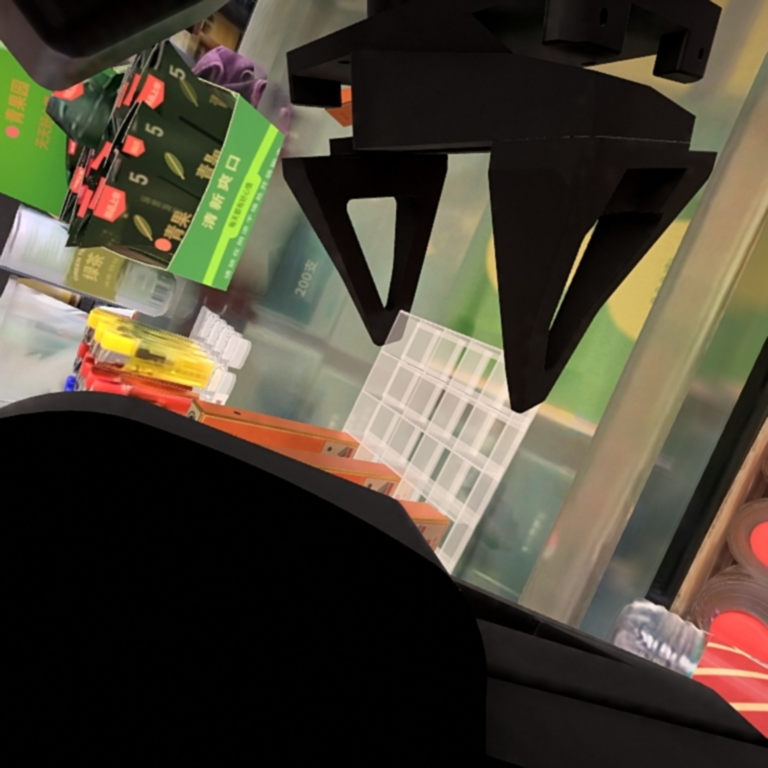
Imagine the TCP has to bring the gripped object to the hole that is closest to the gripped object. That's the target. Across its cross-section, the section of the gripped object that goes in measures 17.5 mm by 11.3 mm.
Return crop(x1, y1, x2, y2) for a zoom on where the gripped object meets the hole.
crop(350, 450, 480, 580)
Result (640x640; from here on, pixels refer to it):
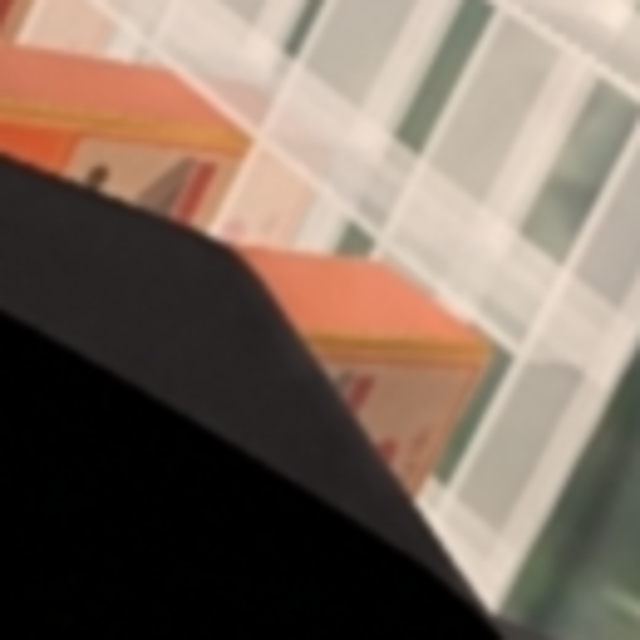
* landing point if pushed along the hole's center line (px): (391, 410)
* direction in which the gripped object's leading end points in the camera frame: [0.61, 0.27, 0.74]
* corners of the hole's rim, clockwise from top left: (382, 248), (514, 357), (392, 589), (270, 467)
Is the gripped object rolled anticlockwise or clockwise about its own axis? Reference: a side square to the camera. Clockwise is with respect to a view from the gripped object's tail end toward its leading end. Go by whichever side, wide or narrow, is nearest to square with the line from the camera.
clockwise
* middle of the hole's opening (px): (387, 414)
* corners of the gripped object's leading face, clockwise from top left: (381, 256), (500, 347), (384, 571), (271, 470)
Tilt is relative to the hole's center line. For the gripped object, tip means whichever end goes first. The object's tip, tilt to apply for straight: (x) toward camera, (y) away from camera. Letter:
x
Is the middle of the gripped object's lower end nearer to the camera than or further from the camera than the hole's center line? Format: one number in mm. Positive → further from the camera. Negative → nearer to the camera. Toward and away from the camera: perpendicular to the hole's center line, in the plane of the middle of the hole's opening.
0
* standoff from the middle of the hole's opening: 1 mm
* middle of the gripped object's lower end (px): (382, 410)
